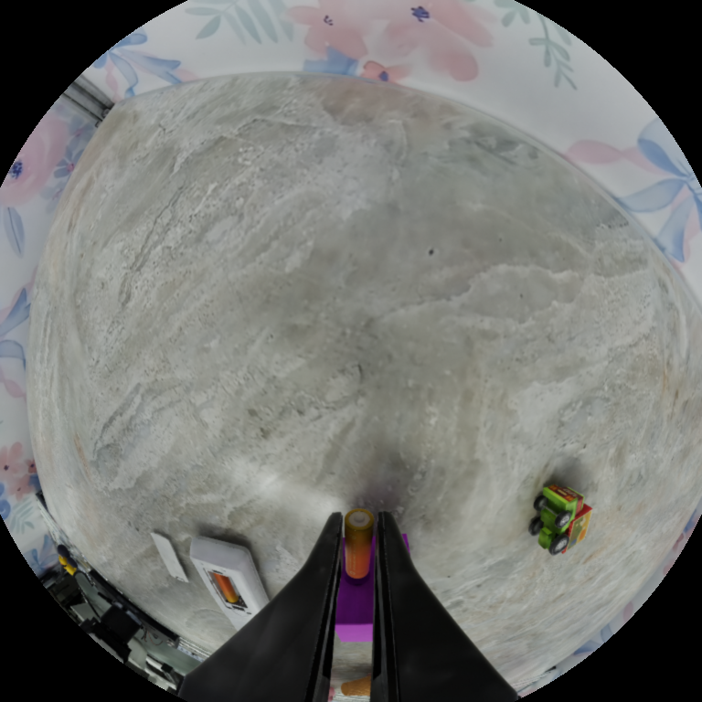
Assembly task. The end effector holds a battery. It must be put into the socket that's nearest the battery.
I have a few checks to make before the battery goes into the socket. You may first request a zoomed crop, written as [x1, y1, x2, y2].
[310, 520, 410, 620]
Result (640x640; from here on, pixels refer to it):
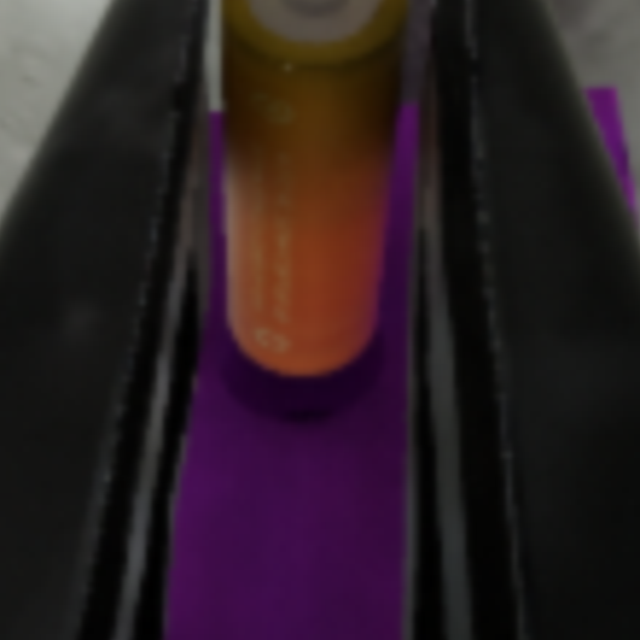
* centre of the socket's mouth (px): (300, 351)
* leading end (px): (302, 319)
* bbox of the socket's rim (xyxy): [214, 284, 385, 421]
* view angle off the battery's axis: 26°
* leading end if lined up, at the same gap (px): (293, 297)
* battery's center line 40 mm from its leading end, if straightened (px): (267, 12)
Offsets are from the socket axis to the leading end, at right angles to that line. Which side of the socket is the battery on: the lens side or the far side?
the lens side
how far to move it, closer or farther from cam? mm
farther, 2 mm
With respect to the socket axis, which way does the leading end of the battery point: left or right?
left
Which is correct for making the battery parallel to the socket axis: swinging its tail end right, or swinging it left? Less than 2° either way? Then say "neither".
left
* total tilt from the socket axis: 4°
